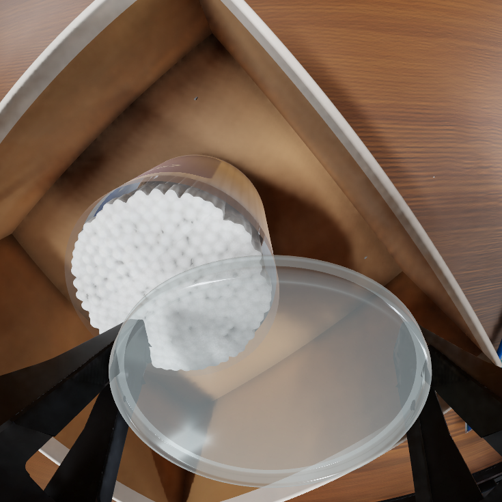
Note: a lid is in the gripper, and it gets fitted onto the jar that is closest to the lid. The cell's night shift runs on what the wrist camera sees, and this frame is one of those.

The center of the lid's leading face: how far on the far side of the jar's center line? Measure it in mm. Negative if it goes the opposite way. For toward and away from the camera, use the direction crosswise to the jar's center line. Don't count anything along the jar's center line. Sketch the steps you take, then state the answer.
Leading end at (269, 396), jar at (165, 292)
Gap along the axis ≈ 36.7 mm
Pushed straight on, it lands at (263, 320)
Its miss has a component of 11.9 px further from the camera
Scale that way ≈ 2.49 px/mm
Offset = 11.9 / 2.49 = 4.8 mm
=> 4.8
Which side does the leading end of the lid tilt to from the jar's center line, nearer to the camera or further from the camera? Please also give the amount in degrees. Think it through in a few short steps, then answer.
Leading end at (269, 396)
10 mm back along its center line: (269, 425)
If it were straight, that would be at (272, 424)
The difference has a component of 0.8 px further from the camera
At about 2.68 px/mm, that's 0.8 / 2.68 = 0.3 mm
Its tail end leans asin(0.3 / 10) = 2° that way, so its leading end points nearer to the camera
=> nearer, 2 degrees
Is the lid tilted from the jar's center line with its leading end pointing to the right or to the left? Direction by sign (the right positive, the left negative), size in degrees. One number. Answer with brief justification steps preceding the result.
Leading end at (269, 396)
10 mm back along its center line: (269, 425)
If it were straight, that would be at (272, 424)
The difference has a component of 2.9 px to the left
At about 4.3 px/mm, that's 2.9 / 4.3 = 0.7 mm
Its tail end leans asin(0.7 / 10) = 4° that way, so its leading end points to the right
=> 4
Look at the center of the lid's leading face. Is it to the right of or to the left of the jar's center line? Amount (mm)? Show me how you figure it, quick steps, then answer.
Leading end at (269, 396), jar at (165, 292)
Gap along the axis ≈ 36.7 mm
Pushed straight on, it lands at (263, 320)
Its miss has a component of 101.2 px to the right
Scale that way ≈ 3.0 px/mm
Offset = 101.2 / 3.0 = 33.7 mm
=> right, 33.7 mm
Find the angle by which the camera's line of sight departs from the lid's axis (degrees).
47 degrees
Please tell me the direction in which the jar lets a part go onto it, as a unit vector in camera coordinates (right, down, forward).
[-0.05, -0.16, 0.99]
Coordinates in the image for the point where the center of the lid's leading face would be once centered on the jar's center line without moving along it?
(136, 361)
